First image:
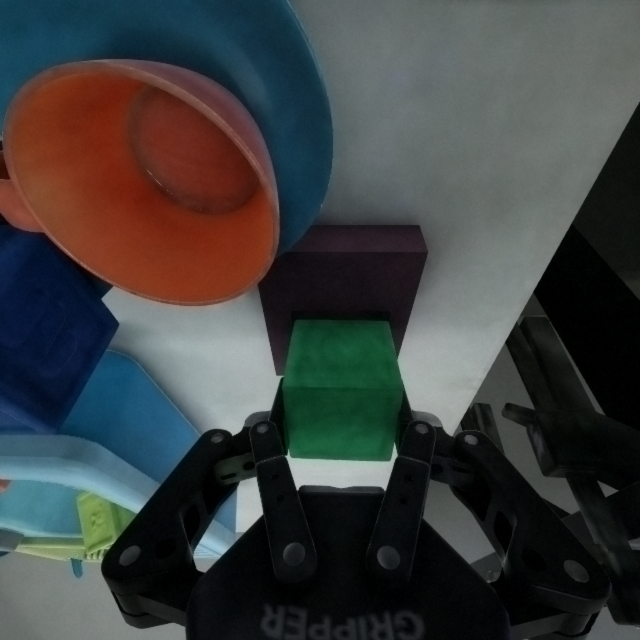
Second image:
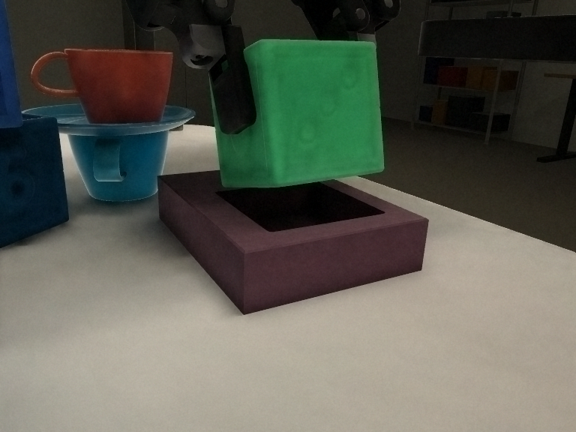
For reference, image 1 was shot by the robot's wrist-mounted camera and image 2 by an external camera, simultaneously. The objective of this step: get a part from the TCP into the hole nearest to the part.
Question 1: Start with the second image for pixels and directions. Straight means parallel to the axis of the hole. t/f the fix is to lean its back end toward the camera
true
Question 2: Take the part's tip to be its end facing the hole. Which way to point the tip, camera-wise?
Away from the camera.
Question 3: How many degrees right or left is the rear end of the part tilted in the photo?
9° left.
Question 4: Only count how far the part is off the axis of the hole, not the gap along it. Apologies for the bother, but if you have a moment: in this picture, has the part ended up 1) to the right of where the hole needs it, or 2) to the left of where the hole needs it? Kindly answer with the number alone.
1
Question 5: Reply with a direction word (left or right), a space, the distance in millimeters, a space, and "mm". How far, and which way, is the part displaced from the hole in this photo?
right 0.9 mm
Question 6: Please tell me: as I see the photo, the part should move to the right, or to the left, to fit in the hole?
To the left
